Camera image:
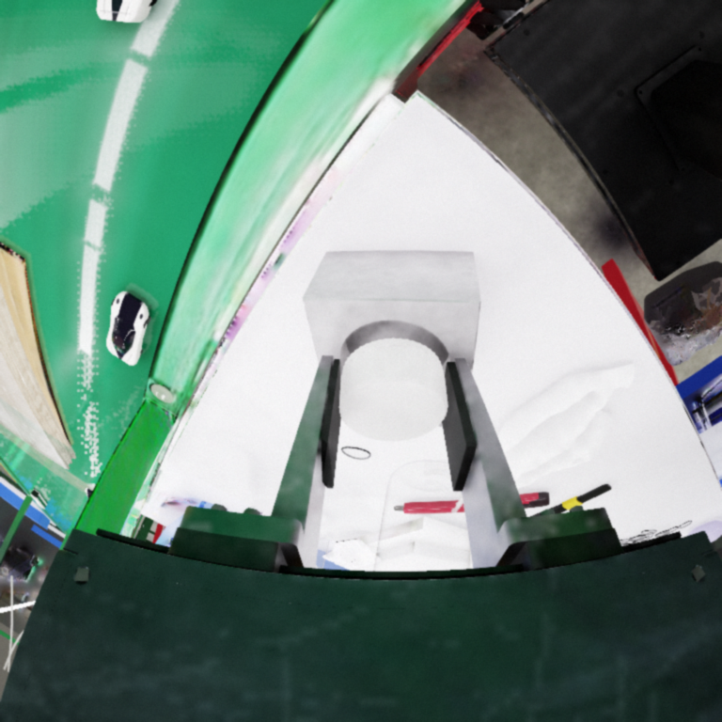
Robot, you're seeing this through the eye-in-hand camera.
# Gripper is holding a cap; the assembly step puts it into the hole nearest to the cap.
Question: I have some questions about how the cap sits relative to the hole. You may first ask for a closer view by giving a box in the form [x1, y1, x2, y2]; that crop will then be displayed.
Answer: [280, 270, 510, 500]
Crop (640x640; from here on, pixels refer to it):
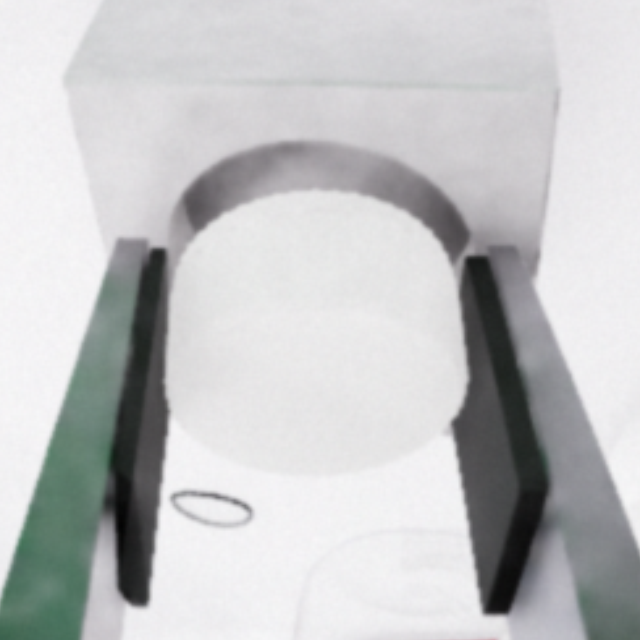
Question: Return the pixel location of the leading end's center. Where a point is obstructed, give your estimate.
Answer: [313, 291]
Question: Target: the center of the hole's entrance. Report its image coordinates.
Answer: [319, 262]
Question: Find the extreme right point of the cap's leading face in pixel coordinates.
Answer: [451, 298]
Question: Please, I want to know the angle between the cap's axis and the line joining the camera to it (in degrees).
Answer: 48
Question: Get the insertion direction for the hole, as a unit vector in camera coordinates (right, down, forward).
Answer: [0.17, -0.69, 0.70]
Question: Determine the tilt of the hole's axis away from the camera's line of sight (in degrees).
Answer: 45
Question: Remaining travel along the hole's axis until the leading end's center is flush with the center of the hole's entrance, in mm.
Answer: 3.4 mm
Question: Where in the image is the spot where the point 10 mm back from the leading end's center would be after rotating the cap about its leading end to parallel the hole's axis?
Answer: [305, 346]
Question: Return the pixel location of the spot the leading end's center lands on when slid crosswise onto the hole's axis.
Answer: [317, 280]
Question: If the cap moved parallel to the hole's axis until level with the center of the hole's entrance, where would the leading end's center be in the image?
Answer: [316, 274]
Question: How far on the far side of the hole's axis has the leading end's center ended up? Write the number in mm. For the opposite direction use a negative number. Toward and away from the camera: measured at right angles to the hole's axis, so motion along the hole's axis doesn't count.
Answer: 2.4
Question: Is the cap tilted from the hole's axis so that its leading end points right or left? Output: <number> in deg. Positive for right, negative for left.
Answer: -8
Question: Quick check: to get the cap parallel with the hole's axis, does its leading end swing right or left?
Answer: Right
